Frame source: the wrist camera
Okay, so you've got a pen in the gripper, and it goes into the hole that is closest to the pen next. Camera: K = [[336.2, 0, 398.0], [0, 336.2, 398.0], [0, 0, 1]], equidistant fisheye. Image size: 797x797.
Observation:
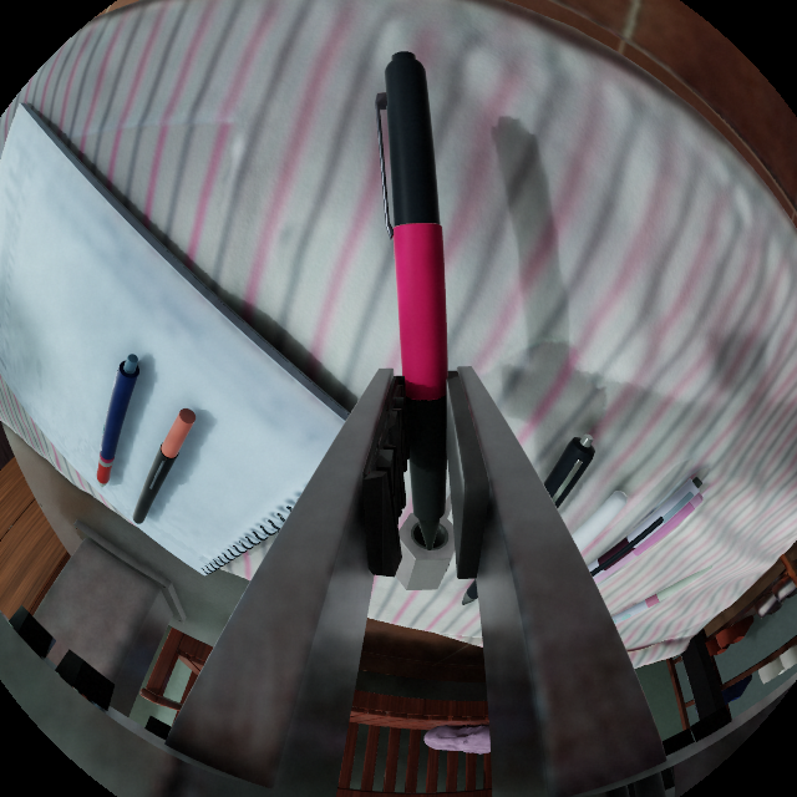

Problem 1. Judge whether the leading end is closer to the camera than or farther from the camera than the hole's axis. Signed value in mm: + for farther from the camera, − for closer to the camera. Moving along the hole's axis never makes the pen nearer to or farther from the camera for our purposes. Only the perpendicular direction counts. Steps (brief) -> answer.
Leading end at (429, 548), hole at (429, 534)
Gap along the axis ≈ 2.1 mm
Pushed straight in, it lands at (428, 551)
Its miss has a component of 16.7 px closer to the camera
Scale that way ≈ 2.37 px/mm
Offset = 16.7 / 2.37 = 7.0 mm
Answer: -7.0

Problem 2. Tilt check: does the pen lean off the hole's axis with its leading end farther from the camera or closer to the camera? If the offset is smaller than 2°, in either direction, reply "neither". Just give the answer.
Closer

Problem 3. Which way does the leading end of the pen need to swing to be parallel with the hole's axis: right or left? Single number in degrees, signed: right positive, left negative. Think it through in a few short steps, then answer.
Leading end at (429, 548)
50 mm back along its center line: (426, 402)
If it were straight, that would be at (468, 418)
The difference has a component of 46.0 px left
At about 4.27 px/mm, that's 46.0 / 4.27 = 10.8 mm
Its tail end leans asin(10.8 / 50) = 12° that way, so its leading end points right
Answer: -12

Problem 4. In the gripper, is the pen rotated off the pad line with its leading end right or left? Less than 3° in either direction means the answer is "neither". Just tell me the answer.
neither

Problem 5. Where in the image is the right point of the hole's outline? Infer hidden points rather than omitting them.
(445, 539)

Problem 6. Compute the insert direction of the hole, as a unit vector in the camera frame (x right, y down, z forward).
[-0.12, 0.86, 0.50]

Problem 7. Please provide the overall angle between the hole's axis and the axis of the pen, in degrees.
14
